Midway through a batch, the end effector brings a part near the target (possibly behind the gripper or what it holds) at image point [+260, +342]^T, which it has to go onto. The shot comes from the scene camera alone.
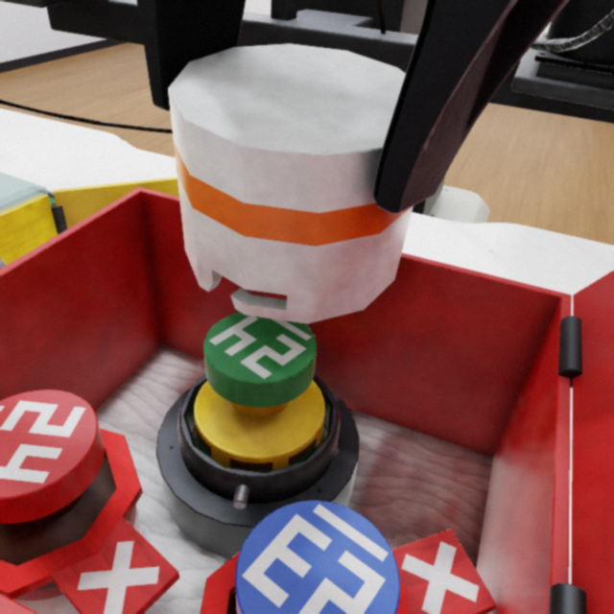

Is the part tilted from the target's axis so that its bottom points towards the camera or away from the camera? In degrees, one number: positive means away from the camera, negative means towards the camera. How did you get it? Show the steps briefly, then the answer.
If it were straight, the part would be seen about 60° from end-on
It's seen about 52° from end-on
Its back end leans 60 - 52 = 8° towards the camera, so its bottom points away from the camera
So: 8
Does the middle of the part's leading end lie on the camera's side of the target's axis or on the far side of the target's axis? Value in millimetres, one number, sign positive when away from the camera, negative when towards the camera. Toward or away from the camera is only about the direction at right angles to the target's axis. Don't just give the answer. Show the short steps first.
Bottom at x=293, y=248, target at x=260, y=342
Gap along the axis ≈ 19.7 mm
Pushed straight on, it lands at x=290, y=301
Its miss has a component of 42.1 px away from the camera
Scale that way ≈ 2.0 px/mm
Offset = 42.1 / 2.0 = 21.0 mm
So: 21.0
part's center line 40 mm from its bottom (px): x=302, y=122
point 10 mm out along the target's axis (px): x=261, y=315
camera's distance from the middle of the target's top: 15.7 cm
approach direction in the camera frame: [-0.06, 0.80, 0.59]
